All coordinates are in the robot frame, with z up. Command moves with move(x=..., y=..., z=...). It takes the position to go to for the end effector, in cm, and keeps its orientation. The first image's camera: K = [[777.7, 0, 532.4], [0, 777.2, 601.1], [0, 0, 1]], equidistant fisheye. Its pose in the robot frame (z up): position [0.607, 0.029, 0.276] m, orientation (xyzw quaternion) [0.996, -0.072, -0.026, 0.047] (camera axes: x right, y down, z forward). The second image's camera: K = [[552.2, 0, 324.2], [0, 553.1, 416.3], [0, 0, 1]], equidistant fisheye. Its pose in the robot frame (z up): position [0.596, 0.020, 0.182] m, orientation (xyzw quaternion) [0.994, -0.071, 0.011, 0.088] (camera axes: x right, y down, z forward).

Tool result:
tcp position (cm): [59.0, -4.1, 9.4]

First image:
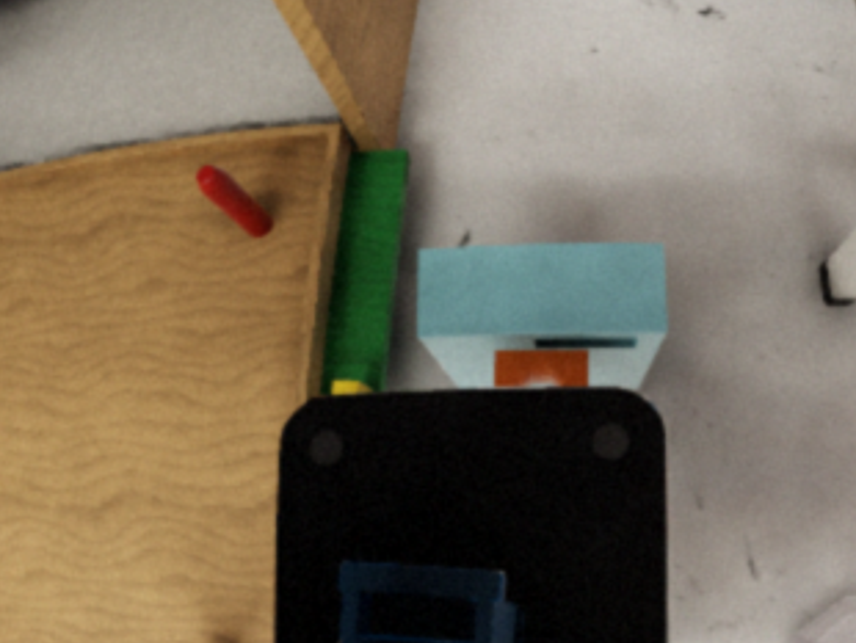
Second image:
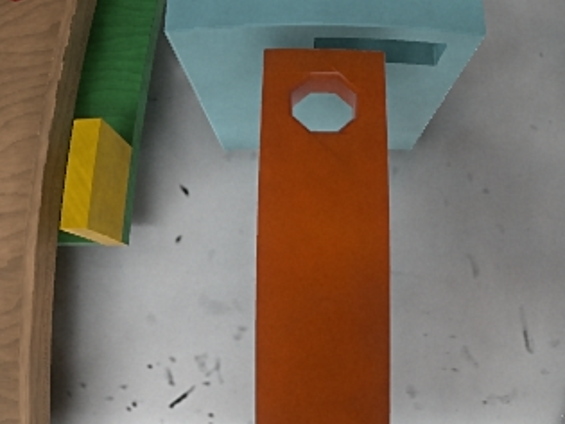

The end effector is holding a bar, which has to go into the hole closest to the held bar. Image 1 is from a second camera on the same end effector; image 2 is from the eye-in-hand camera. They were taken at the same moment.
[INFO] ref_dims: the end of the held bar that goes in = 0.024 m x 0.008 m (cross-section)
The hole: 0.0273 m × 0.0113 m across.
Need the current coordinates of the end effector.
[59.0, -4.1, 9.4]
